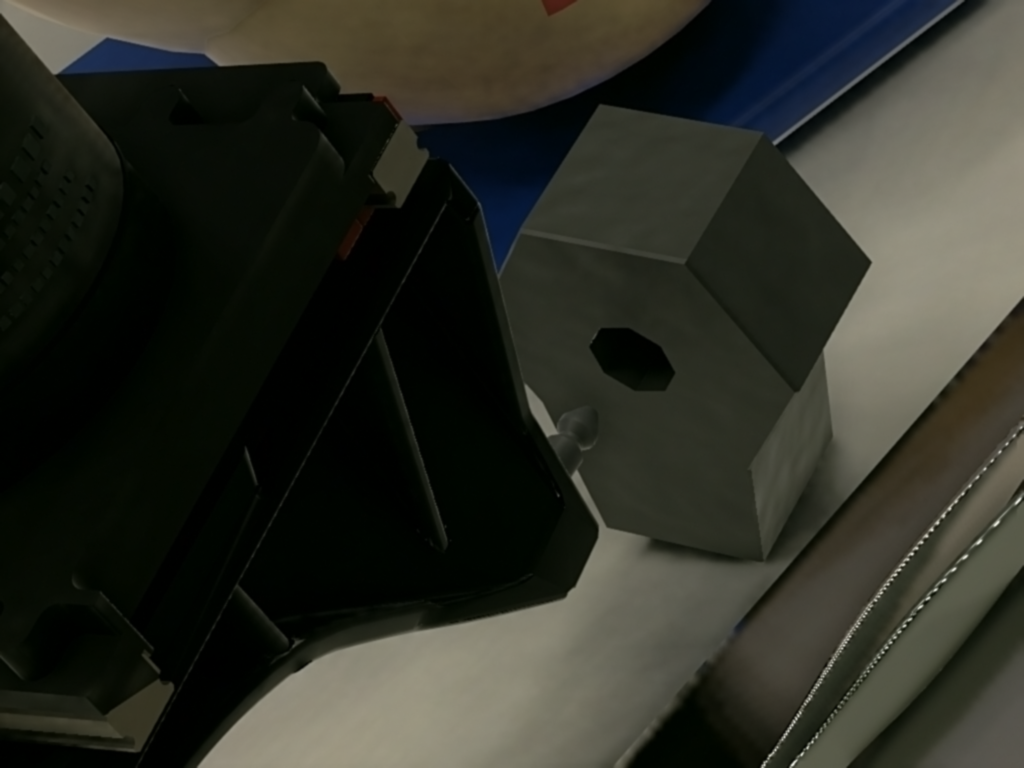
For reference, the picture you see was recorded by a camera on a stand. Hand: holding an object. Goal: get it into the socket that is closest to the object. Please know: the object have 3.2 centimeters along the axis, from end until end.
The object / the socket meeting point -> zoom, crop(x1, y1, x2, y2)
crop(520, 280, 720, 480)
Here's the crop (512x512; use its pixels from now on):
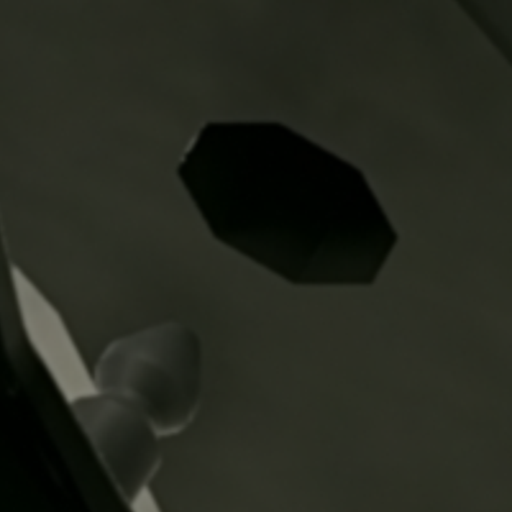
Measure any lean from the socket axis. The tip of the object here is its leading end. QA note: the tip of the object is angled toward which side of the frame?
Right
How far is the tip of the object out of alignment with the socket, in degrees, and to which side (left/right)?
2.9 degrees, right
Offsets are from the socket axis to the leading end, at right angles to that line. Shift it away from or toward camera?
Toward
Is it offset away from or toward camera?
Away
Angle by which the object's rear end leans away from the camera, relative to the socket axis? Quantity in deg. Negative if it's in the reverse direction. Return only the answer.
-0.1
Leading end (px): (183, 335)
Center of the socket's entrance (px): (286, 204)
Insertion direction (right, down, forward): [0.44, -0.70, 0.57]
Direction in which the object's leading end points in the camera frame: [0.48, -0.67, 0.57]
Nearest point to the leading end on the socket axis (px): (219, 315)
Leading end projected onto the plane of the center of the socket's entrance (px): (250, 223)
